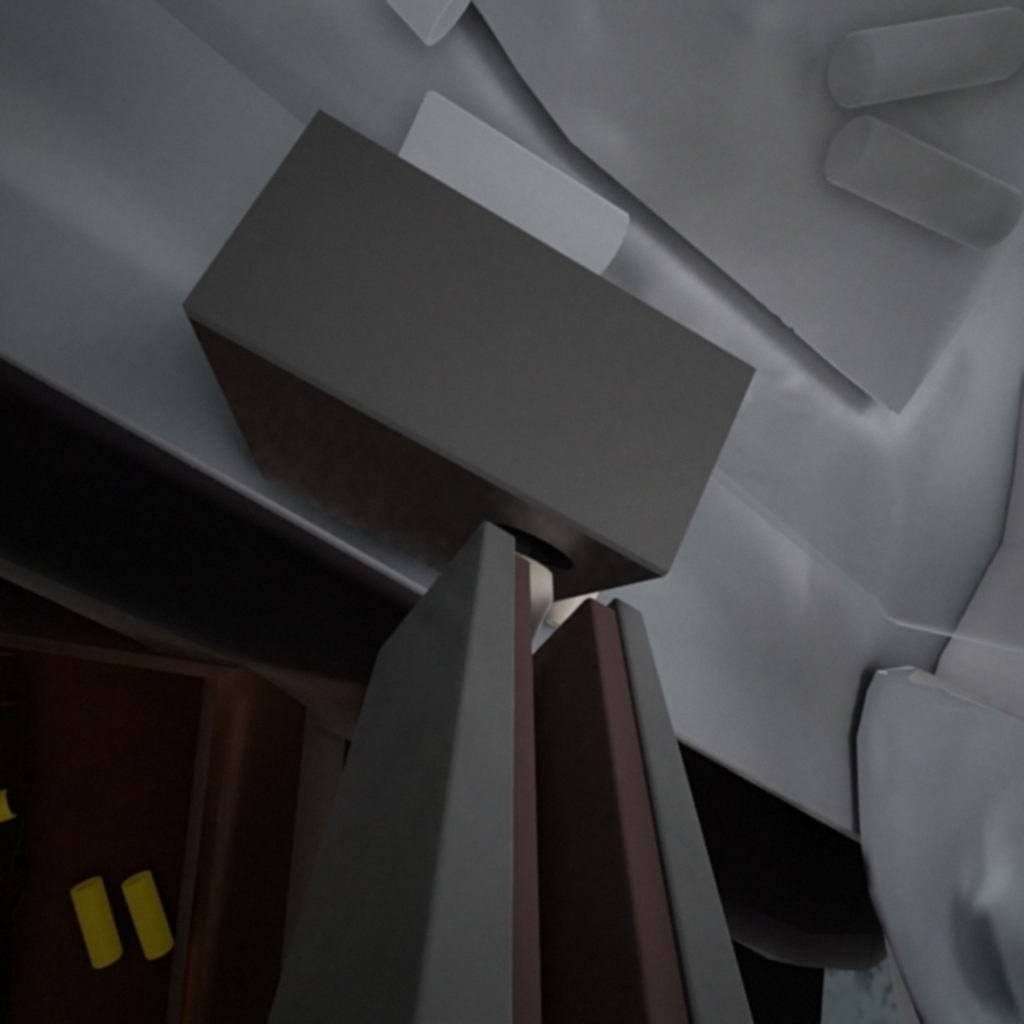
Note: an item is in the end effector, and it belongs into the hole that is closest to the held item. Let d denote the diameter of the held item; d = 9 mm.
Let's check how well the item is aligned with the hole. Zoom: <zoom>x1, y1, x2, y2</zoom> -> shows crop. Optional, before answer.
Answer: <zoom>440, 460, 620, 640</zoom>
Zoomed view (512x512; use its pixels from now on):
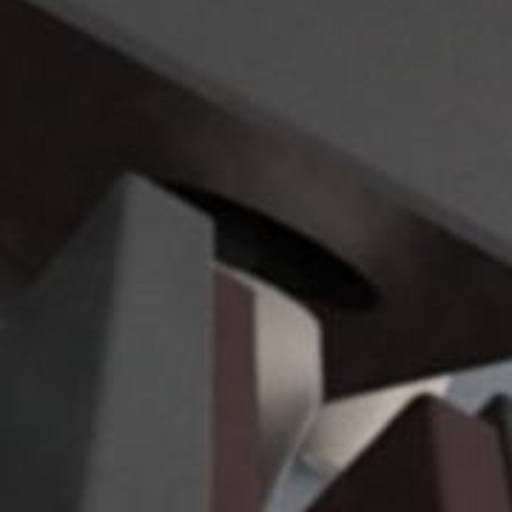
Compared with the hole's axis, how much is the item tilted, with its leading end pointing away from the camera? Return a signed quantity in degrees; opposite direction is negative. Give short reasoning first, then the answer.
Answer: If it were straight, the item would be seen about 78° from end-on
It's seen about 77° from end-on
Its back end leans 78 - 77 = 1° towards the camera, so its leading end points away from the camera
Answer: +1
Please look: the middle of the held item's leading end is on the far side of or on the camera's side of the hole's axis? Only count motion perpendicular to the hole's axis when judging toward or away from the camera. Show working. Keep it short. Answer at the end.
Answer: Leading end at [246, 282], hole at [260, 247]
Gap along the axis ≈ 2.0 mm
Pushed straight in, it lands at [267, 239]
Its miss has a component of 10.6 px towards the camera
Scale that way ≈ 5.83 px/mm
Offset = 10.6 / 5.83 = 1.8 mm
Answer: camera's side
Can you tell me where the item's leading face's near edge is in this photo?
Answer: [256, 262]
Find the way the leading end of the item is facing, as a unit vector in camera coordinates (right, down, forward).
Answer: [0.43, -0.86, 0.27]
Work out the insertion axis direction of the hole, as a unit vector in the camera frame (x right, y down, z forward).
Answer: [0.44, -0.86, 0.26]
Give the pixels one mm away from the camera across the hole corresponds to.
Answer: 5.7
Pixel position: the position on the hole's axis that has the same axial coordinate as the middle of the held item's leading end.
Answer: [239, 290]
